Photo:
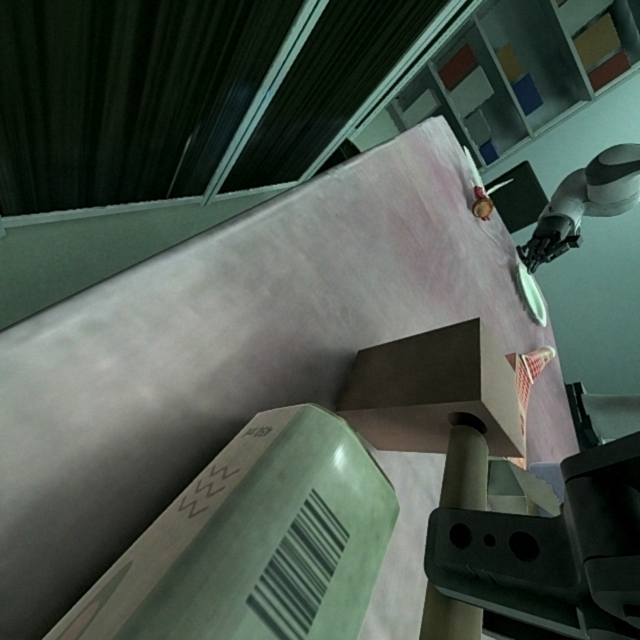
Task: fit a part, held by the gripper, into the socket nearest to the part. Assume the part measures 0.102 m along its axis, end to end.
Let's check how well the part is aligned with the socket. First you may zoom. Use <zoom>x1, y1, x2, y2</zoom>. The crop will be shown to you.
<zoom>400, 370, 570, 540</zoom>
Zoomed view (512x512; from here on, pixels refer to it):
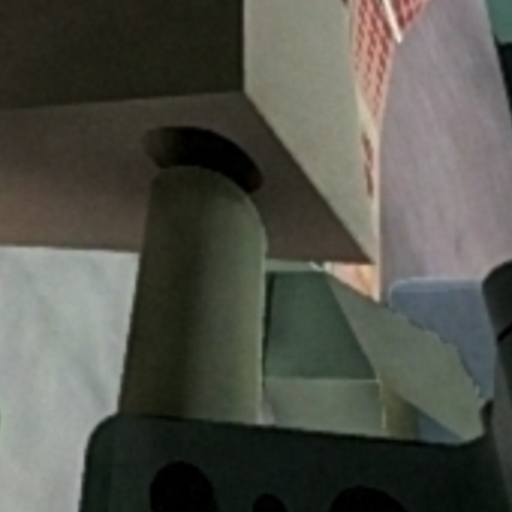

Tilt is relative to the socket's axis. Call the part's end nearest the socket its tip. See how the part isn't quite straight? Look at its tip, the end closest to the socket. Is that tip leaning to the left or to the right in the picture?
Right

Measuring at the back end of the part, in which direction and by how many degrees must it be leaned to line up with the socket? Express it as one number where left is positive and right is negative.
-3°

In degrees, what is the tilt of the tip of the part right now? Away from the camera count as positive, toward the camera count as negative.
+6°

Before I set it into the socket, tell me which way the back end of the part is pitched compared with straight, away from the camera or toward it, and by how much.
Toward the camera by 6°

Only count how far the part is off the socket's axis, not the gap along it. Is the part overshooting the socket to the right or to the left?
right

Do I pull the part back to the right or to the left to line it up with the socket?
left

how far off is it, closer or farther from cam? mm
farther, 8.9 mm

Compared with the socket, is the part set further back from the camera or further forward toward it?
Further back

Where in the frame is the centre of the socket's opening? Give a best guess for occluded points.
(201, 161)

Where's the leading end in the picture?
(207, 200)

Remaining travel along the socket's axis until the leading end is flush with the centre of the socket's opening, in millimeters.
1.4 mm

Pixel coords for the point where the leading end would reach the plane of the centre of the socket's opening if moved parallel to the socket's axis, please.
(207, 192)
